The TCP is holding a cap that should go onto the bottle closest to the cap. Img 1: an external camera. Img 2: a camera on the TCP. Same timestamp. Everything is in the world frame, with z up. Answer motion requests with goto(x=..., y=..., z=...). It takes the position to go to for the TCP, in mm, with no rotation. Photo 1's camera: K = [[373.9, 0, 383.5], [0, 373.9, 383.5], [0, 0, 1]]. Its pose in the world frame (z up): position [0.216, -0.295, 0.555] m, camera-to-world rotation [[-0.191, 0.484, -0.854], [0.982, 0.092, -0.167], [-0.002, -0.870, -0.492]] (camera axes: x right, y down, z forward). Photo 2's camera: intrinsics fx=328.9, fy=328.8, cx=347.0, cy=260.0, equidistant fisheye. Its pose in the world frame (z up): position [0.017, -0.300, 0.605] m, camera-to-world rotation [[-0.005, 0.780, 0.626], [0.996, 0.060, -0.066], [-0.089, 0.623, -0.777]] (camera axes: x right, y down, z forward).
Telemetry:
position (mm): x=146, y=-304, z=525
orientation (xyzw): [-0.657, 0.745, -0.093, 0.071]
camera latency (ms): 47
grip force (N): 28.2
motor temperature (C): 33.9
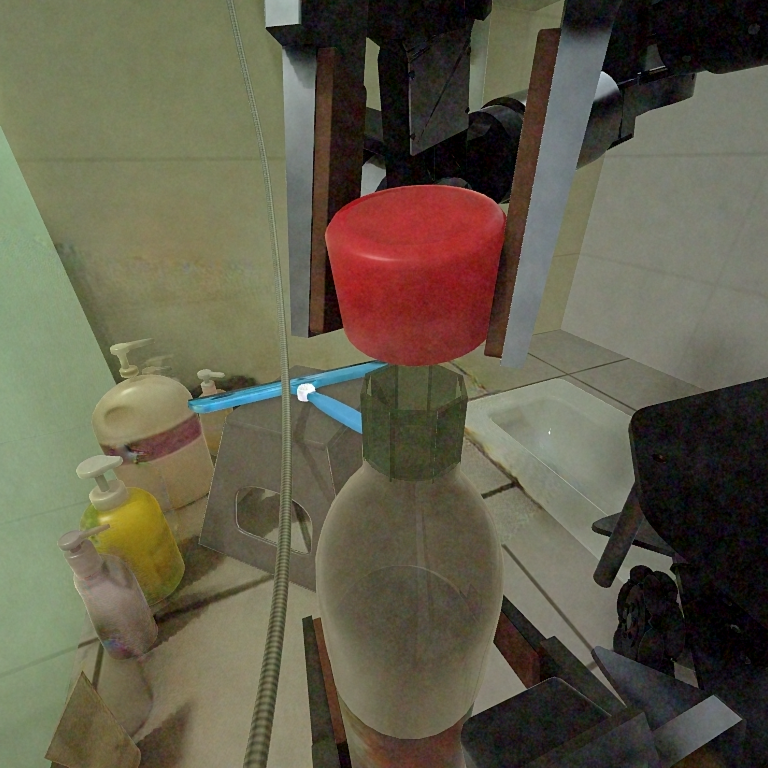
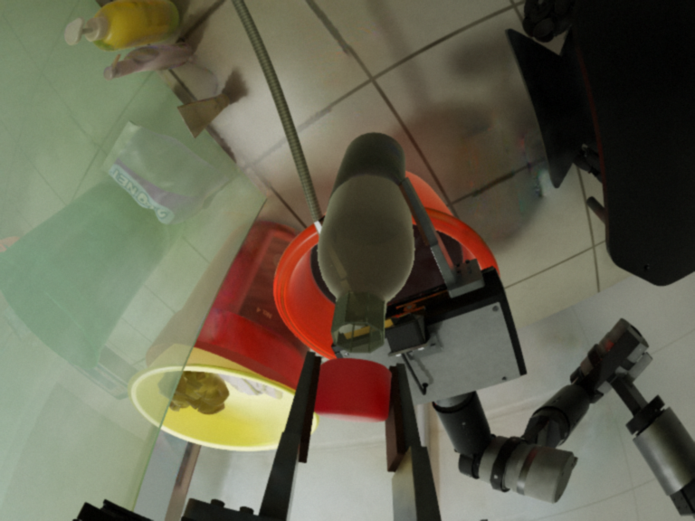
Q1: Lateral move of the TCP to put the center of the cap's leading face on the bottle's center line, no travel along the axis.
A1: goto(x=145, y=-304, z=525)
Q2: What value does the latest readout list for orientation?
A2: [-0.657, 0.745, -0.093, 0.071]
